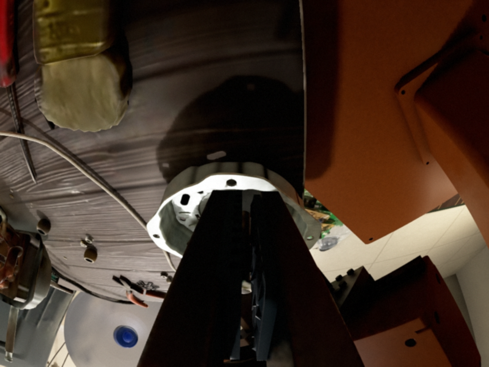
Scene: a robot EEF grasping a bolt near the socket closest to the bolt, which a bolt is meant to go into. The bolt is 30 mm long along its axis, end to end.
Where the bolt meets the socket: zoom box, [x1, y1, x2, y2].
[180, 170, 330, 320]
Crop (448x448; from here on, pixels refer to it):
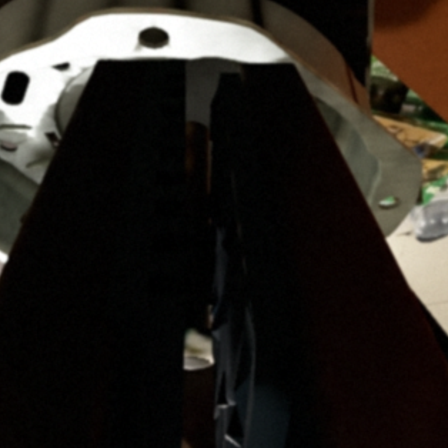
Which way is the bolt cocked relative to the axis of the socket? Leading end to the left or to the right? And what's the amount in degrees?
right, 1°
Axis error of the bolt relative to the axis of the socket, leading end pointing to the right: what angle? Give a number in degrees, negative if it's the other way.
+1
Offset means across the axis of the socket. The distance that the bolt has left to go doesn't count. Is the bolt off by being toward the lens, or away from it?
Toward the lens, 2.0 mm.
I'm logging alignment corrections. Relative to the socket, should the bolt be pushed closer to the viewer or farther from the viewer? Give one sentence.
It should be pushed farther from the viewer.
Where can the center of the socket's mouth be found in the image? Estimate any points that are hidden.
(153, 38)
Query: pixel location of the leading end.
(192, 127)
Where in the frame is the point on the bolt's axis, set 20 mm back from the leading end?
(191, 274)
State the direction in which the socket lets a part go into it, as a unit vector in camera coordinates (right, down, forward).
[-0.01, -0.72, 0.70]
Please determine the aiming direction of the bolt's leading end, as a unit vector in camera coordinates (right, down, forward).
[0.01, -0.72, 0.69]
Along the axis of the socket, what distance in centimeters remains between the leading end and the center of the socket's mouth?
1.74 cm
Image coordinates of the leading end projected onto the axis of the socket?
(149, 136)
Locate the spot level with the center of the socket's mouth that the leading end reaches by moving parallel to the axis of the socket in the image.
(191, 29)
